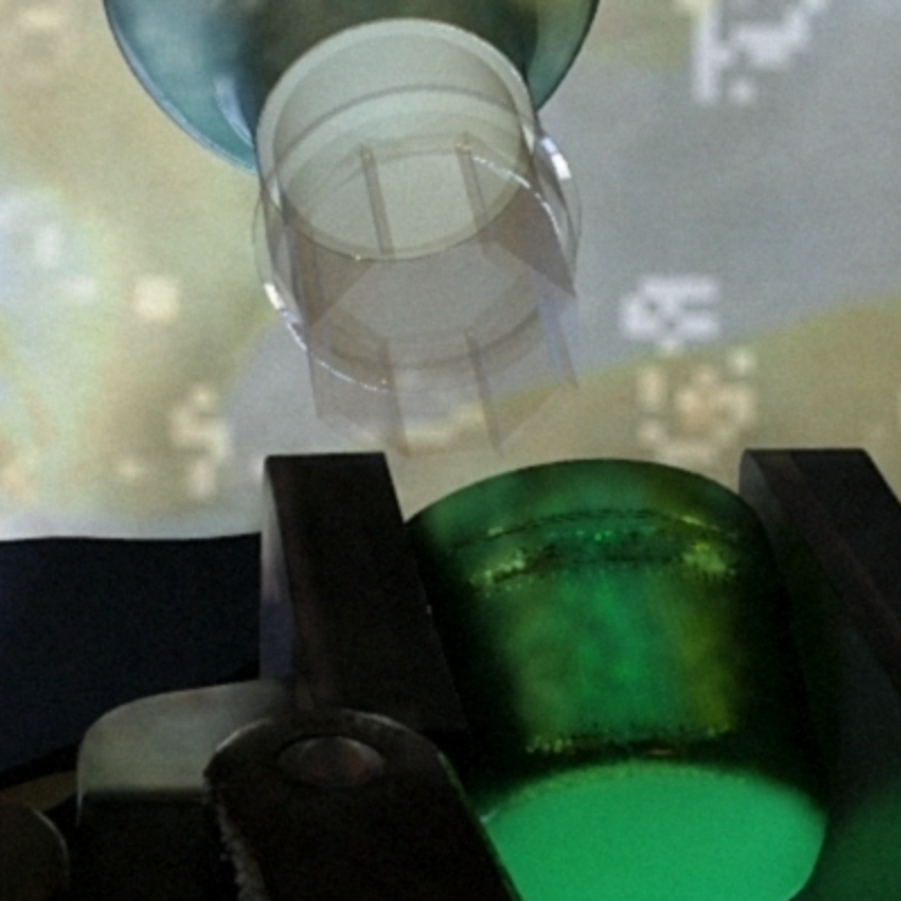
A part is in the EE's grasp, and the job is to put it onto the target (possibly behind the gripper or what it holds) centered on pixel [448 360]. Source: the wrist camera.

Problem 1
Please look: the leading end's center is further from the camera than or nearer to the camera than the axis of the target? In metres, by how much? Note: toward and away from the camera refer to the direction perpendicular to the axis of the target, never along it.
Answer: 0.0067 m nearer
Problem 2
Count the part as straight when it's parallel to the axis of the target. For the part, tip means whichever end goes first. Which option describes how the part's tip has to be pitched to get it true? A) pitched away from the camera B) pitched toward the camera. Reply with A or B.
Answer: A
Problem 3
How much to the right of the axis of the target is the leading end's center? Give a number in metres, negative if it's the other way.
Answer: 0.0040
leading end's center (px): (563, 580)
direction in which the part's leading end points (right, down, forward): [-0.06, -0.74, 0.67]
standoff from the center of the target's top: 0.0343 m
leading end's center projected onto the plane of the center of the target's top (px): (484, 272)
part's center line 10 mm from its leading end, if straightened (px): (591, 691)
